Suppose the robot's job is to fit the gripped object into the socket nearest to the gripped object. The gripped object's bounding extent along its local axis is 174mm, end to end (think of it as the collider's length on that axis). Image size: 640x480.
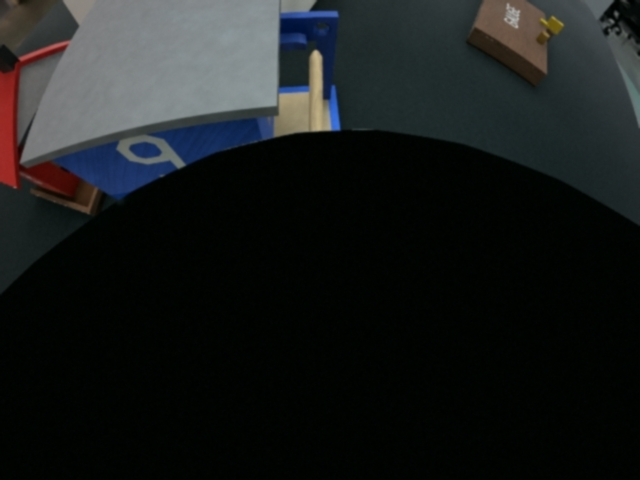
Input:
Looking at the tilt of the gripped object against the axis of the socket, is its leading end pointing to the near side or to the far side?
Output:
near side
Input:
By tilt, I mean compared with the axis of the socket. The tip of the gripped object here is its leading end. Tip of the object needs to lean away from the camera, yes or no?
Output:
Yes
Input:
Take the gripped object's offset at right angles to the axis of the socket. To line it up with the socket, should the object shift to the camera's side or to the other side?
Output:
the other side
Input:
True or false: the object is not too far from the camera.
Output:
True
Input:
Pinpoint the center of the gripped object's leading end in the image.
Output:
[315, 51]
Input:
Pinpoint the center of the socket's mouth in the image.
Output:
[322, 29]
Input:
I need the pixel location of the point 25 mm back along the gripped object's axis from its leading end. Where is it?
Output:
[315, 82]
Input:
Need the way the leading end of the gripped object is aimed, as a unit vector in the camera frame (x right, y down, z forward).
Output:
[0.00, -1.00, 0.00]
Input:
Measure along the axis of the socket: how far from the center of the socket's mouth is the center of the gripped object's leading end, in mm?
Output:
27 mm
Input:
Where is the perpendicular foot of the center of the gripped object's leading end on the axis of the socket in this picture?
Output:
[324, 53]
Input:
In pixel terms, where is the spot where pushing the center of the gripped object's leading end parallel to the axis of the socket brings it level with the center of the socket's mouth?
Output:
[313, 27]
